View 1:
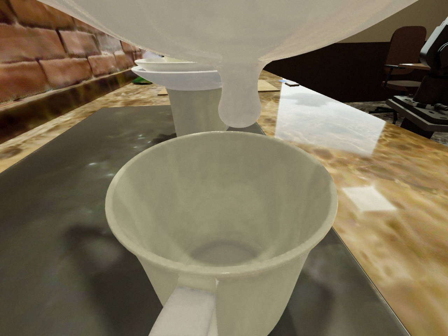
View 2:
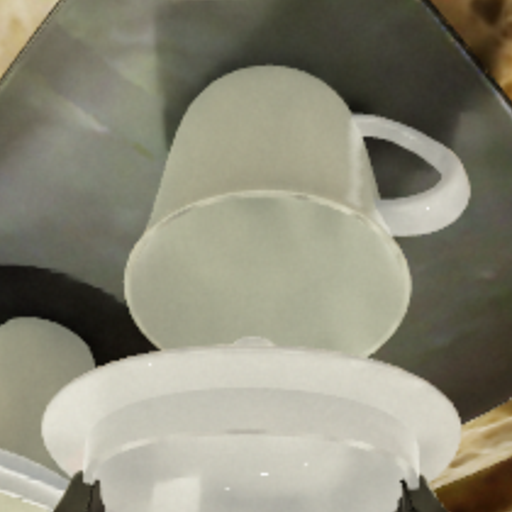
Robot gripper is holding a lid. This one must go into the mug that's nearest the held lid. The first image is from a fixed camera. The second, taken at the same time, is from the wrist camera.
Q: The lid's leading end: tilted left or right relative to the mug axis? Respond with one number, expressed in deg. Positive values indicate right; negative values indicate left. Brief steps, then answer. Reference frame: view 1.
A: Leading end at [239, 125]
30 mm back along its center line: [240, 19]
If it were straight, that would be at [242, 20]
The difference has a component of 2.2 px left
At about 3.67 px/mm, that's 2.2 / 3.67 = 0.6 mm
Its rear end leans asin(0.6 / 30) = 1° that way, so its leading end points right
Answer: +1
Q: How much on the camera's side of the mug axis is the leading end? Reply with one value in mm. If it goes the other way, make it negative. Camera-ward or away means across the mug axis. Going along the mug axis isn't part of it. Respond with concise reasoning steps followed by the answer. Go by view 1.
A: View 1: leading end at [239, 125], mug at [221, 169]
View 2: leading end at [253, 344], mug at [267, 305]
Let g be the gap along the axis, d the offset away from view 1's camera, and s the offset to the right in view 1
s ≈ 7.2 mm
In view 1 it looks 15.7 mm out along the axis: 0.84 g + 0.55 d - 0.03 s = 15.7
In view 2 it looks -3.6 mm across the axis (right is positive): -0.78 d - 0.62 s = -3.6
Solving: g = 19.7 mm, d = -1.1 mm
Answer: +1.1
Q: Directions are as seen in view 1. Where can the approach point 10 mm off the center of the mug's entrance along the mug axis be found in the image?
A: [220, 148]
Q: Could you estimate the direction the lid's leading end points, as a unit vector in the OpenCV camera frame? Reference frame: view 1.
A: [0.04, 0.84, 0.55]
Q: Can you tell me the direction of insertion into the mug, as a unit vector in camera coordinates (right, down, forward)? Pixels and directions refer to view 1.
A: [0.02, 0.84, 0.54]
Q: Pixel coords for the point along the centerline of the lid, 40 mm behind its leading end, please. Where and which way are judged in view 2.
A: [251, 478]
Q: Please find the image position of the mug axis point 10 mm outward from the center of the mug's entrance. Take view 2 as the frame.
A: [266, 330]
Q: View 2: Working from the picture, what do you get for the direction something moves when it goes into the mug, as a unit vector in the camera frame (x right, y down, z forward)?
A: [0.04, -0.55, 0.83]
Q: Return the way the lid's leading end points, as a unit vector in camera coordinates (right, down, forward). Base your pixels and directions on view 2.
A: [0.02, -0.56, 0.83]
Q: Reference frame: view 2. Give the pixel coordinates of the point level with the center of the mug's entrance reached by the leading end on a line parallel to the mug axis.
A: [255, 291]
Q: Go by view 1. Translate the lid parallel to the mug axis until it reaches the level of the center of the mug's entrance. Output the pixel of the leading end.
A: [238, 171]
